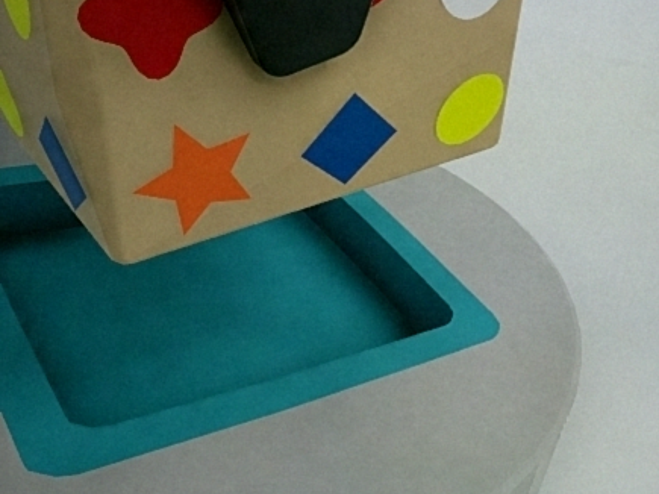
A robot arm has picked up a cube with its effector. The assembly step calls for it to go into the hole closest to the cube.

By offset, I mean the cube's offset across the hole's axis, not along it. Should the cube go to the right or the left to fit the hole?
It should go to the left.
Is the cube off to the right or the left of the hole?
It's off to the right.
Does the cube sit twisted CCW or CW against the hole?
It sits twisted 3° CCW.
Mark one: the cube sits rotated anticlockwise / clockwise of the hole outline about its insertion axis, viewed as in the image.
anticlockwise
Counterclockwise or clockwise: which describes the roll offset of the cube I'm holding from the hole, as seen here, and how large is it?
Counterclockwise, 3°.
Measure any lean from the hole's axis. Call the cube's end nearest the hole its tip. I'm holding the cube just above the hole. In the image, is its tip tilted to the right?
Yes
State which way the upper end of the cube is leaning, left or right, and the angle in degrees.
Left, 6 degrees
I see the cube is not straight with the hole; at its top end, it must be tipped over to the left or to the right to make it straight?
It must be tipped to the right.
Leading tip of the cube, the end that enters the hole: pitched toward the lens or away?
Away
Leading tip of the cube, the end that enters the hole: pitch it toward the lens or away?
Toward the lens
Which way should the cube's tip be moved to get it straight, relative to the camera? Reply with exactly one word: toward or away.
toward
